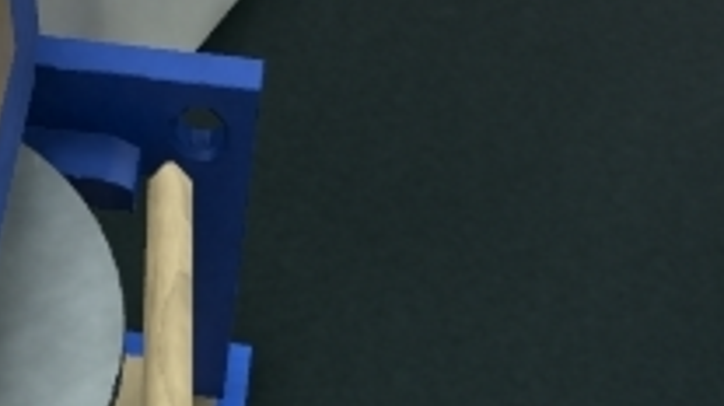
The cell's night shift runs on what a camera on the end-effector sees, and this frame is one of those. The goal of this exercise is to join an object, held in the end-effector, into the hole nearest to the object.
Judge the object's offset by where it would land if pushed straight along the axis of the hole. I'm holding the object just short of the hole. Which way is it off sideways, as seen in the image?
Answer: Left.

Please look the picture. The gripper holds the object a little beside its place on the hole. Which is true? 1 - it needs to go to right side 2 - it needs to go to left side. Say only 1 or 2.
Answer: 1

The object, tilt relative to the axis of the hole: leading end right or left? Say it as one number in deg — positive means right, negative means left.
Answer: -5

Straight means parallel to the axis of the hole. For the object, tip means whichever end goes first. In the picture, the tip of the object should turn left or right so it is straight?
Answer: right

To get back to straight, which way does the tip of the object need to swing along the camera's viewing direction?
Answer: Toward the camera
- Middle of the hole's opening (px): (199, 134)
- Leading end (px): (170, 170)
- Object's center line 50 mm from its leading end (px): (167, 362)
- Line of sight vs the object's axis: 35 deg
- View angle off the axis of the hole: 43 deg
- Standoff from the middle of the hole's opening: 12.2 mm
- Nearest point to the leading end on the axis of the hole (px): (192, 182)
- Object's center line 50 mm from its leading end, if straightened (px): (136, 395)
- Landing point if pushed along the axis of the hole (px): (178, 121)
